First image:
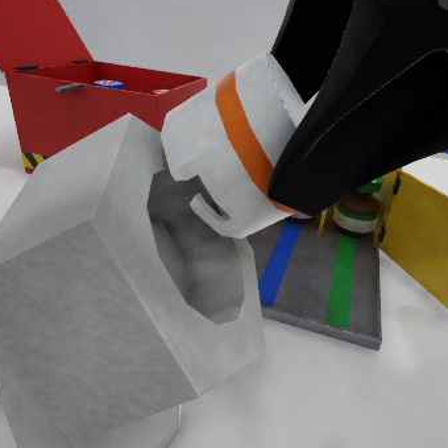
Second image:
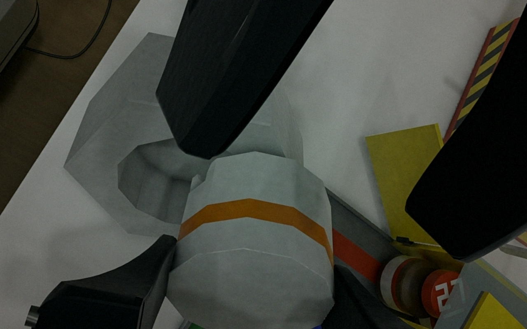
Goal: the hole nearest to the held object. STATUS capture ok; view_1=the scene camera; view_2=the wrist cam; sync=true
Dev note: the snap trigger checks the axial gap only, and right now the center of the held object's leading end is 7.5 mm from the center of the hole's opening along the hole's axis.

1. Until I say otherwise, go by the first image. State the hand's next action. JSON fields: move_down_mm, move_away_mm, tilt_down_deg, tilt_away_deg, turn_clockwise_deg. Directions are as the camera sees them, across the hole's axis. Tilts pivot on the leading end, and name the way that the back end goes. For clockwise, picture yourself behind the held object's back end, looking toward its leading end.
{"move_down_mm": 23.9, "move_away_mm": -22.1, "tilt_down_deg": 2, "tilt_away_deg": 6, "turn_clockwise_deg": 0}
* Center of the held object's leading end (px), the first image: [211, 173]
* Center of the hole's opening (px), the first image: [203, 240]
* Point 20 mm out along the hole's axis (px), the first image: [248, 220]
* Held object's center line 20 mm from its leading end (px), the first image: [248, 153]
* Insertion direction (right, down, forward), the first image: [-0.89, 0.42, 0.17]
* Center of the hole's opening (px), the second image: [188, 187]
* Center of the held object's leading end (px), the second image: [258, 204]
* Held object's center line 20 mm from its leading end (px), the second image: [255, 239]
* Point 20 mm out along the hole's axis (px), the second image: [182, 224]
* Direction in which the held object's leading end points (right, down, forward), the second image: [0.07, -0.69, 0.72]
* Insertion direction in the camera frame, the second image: [0.03, -0.75, 0.66]
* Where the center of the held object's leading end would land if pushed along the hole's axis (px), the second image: [259, 190]
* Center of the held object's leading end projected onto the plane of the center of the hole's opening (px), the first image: [197, 180]
